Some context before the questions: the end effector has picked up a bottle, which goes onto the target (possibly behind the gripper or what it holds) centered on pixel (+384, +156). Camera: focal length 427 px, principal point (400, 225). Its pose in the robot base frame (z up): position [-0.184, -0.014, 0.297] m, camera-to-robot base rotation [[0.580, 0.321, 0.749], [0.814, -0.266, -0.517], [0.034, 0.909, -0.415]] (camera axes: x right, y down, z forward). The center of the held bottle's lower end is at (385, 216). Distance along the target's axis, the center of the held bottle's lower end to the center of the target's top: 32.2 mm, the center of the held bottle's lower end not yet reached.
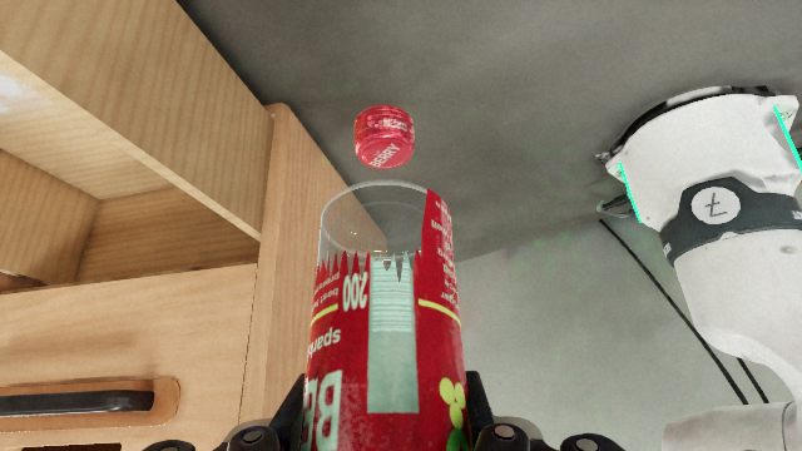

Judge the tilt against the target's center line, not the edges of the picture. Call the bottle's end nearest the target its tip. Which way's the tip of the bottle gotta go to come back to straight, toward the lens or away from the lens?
Toward
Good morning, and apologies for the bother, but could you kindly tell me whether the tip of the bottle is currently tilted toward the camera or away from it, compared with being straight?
Away
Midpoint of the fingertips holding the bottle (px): (389, 393)
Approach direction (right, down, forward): [-0.03, -0.91, 0.42]
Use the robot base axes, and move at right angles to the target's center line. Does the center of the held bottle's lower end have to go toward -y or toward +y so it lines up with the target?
-y
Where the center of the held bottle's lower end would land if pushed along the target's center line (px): (384, 153)
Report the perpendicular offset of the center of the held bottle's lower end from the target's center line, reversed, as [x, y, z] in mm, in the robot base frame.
[2.0, -1.4, 0.0]
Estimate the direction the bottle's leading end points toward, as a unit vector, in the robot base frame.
[0.18, -0.11, -0.98]
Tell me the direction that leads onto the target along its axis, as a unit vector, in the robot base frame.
[0.00, 0.00, -1.00]
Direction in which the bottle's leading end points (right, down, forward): [-0.02, -0.80, 0.60]
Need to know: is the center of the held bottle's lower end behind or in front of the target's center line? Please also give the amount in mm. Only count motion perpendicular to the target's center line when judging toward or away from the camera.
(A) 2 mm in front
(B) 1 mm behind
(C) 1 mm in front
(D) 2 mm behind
A
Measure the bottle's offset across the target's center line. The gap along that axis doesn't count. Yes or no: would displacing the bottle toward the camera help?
No
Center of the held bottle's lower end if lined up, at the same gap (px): (386, 219)
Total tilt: 12 deg
